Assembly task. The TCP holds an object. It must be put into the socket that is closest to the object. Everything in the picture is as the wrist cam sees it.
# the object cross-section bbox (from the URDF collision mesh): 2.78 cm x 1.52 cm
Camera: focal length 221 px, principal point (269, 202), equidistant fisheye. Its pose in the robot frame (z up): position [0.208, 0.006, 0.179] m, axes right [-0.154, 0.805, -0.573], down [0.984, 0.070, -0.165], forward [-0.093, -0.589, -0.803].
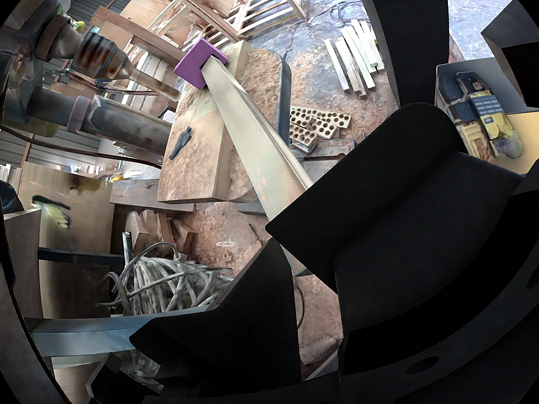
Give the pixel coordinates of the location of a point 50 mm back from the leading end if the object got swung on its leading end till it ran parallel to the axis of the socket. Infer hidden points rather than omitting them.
(211, 74)

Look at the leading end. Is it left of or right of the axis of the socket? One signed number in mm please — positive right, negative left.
-0.4

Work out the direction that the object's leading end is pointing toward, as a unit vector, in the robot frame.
[-0.72, -0.68, -0.12]

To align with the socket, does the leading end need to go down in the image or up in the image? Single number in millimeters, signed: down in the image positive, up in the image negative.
-0.2

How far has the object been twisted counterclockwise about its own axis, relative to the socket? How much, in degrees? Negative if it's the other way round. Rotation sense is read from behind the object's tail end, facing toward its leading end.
6.9

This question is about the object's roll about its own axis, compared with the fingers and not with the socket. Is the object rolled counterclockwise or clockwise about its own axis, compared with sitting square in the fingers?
counterclockwise

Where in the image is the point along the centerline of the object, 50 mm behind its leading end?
(215, 74)

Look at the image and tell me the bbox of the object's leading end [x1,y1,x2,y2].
[200, 55, 219, 74]

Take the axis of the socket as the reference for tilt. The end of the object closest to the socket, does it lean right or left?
It leans left.

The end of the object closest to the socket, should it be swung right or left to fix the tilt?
It should be swung right.

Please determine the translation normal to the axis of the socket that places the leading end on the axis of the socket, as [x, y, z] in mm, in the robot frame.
[-0.2, 0.3, -0.1]

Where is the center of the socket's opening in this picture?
(210, 64)

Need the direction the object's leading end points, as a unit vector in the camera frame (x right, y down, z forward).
[-0.37, -0.74, 0.56]

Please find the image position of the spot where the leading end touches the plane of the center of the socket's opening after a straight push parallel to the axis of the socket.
(209, 64)

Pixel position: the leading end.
(209, 65)
